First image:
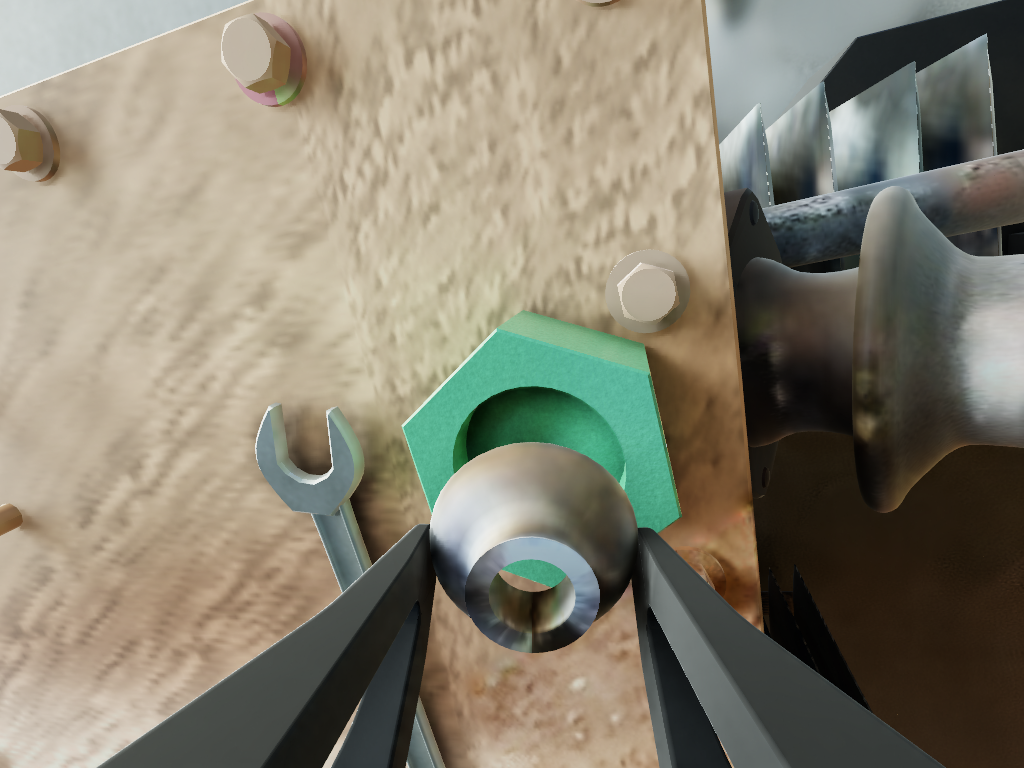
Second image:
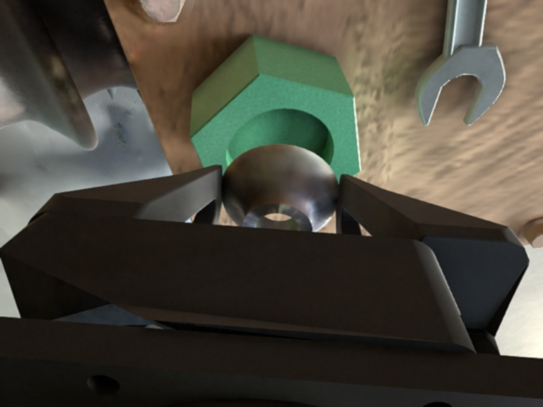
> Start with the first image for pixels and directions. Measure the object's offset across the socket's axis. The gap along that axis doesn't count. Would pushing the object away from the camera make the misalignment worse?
Yes
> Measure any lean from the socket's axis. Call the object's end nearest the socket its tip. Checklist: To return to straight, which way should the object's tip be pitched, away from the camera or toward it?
The tip should be pitched 3° toward the camera.
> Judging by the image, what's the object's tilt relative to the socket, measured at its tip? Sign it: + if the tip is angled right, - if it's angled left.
-9°
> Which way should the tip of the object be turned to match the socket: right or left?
Right
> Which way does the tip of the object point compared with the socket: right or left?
Left
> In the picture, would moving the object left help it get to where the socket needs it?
Yes
